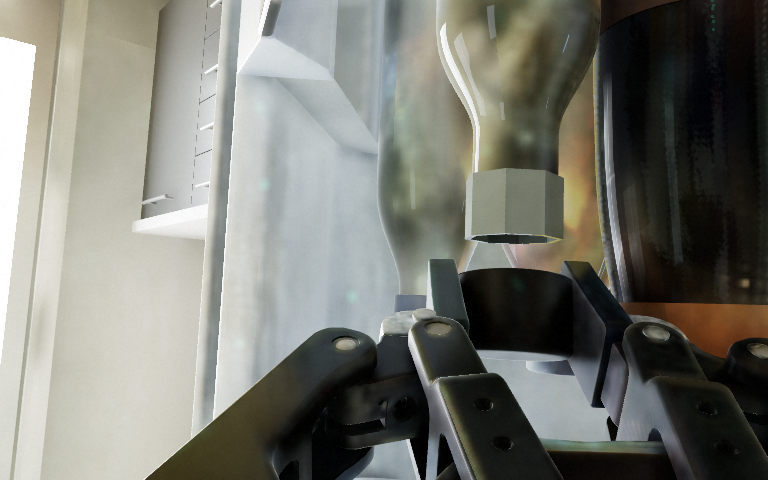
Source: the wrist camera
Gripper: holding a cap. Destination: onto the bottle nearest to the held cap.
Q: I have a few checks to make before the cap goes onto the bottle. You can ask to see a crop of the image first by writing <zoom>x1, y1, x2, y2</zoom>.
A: <zoom>410, 230, 590, 410</zoom>
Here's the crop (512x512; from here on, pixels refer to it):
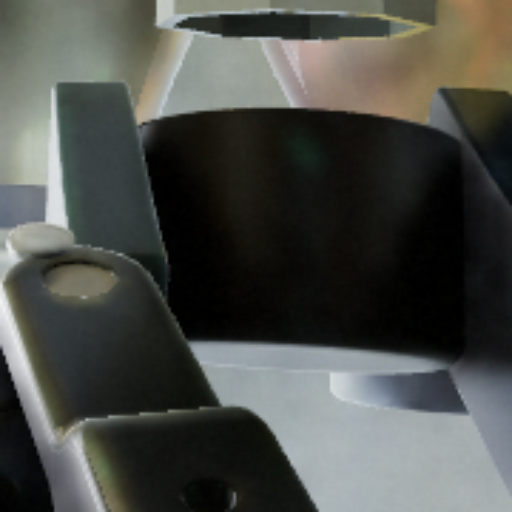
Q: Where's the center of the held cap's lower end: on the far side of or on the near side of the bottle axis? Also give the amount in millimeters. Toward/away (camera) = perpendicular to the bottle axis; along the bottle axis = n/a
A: Hard to tell from this view: probably between 8 mm to the near side and 4 mm to the far side. I'd look again from closer, or from another side.
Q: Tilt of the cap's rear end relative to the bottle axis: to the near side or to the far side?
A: near side
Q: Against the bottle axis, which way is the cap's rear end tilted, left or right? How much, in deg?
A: 0°
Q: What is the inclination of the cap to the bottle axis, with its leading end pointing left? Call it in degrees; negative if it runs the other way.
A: 0
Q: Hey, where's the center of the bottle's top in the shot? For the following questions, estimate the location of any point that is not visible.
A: (290, 28)
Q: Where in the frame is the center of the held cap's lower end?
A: (291, 140)
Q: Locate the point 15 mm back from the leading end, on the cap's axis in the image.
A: (289, 303)
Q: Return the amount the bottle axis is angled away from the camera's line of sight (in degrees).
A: 84
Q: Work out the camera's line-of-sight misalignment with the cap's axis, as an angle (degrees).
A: 79
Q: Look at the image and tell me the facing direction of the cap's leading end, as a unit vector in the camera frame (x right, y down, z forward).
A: [0.07, -0.97, 0.24]
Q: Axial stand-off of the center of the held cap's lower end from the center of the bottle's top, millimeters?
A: 10 mm
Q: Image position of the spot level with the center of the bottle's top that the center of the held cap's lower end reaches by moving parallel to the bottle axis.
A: (293, 28)
